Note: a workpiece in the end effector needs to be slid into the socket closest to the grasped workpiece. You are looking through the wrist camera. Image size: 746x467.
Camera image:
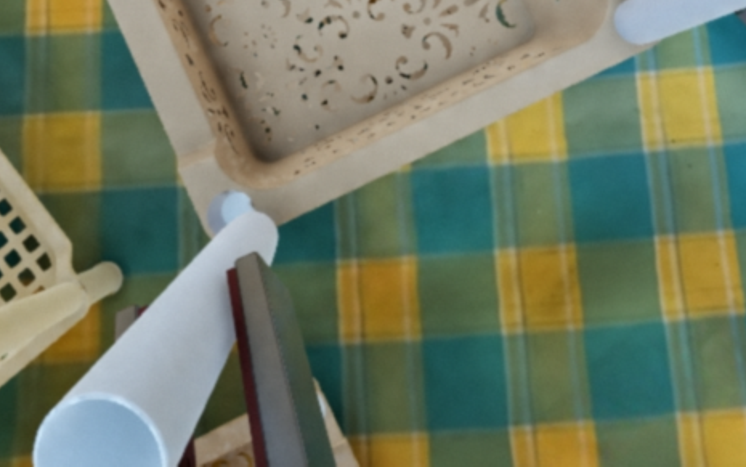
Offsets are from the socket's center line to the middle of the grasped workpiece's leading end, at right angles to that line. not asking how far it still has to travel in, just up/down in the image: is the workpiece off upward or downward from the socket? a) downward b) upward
a

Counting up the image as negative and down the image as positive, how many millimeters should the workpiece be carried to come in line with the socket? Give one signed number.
-5 mm

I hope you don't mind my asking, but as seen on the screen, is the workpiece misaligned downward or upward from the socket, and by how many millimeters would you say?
Downward, 5 mm

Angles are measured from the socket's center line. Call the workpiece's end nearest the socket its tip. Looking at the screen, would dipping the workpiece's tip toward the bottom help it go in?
Yes

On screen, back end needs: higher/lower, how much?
Higher, 9°

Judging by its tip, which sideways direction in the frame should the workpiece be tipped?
Left

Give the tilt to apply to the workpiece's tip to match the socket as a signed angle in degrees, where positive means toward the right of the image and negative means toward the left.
-6°

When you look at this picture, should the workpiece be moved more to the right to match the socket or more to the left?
left
